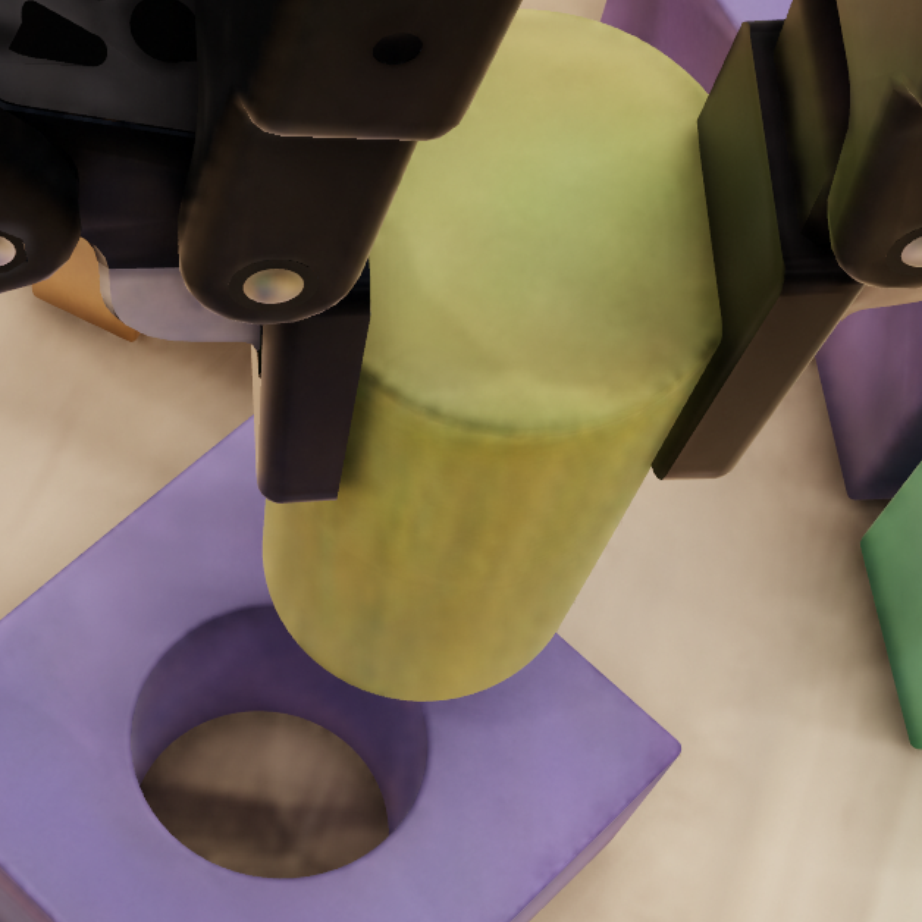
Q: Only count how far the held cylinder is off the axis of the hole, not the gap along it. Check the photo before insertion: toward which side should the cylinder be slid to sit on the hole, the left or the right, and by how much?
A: The left, 11.3 mm
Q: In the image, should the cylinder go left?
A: Yes
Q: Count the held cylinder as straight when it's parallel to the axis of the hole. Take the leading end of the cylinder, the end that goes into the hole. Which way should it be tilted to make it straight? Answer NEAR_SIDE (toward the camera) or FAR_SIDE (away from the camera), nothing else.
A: NEAR_SIDE
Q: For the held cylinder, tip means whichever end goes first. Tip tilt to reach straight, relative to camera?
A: 8° toward the camera.
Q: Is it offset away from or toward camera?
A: Away
